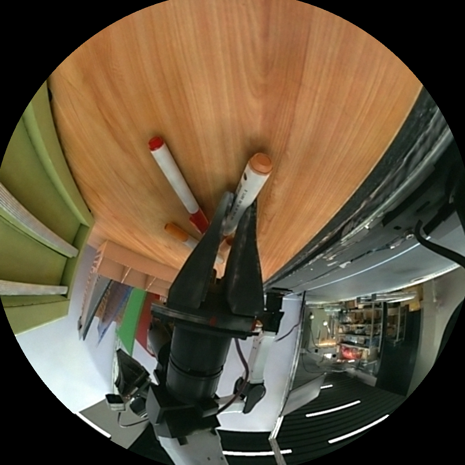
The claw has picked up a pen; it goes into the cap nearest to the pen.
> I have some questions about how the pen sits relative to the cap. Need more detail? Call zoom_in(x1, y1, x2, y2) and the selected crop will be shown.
zoom_in(170, 190, 270, 290)
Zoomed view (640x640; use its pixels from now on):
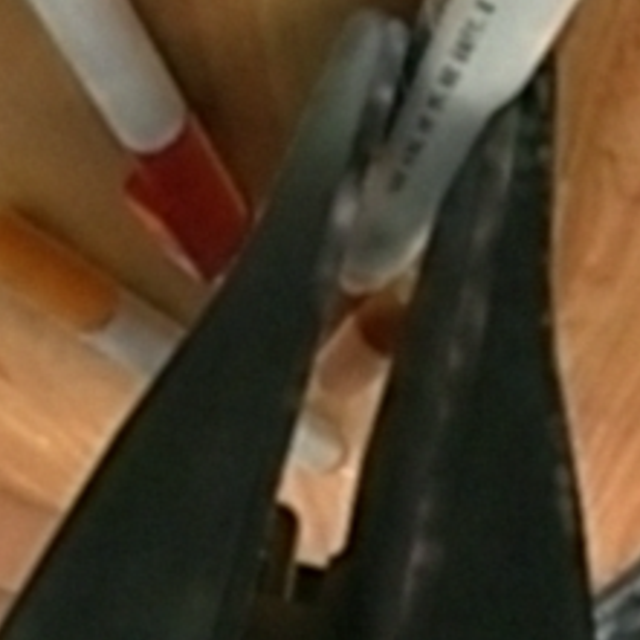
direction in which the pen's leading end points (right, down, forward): [-0.20, 0.33, 0.92]
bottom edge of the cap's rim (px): x=387, y=354
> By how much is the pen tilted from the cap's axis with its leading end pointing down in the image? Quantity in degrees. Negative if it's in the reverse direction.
-3
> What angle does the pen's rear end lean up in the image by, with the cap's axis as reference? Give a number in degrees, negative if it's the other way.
-3
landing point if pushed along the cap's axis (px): x=335, y=307
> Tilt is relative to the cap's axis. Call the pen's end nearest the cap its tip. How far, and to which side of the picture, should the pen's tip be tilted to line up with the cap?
7° to the left
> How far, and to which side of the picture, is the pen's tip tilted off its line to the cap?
7° to the right
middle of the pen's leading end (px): x=348, y=290
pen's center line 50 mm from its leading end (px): x=412, y=166
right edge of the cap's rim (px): x=416, y=329
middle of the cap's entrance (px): x=387, y=325
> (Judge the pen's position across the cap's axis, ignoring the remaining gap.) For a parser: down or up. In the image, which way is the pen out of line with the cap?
up
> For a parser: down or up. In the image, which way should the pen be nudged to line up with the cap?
down
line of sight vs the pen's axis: 21°
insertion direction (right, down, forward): [-0.32, 0.36, 0.88]
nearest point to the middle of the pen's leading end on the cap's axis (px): x=402, y=310
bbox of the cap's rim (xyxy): [358, 297, 416, 355]
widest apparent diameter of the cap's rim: 61 px
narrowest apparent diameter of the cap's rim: 54 px
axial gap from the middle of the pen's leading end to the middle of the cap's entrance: 8.3 mm
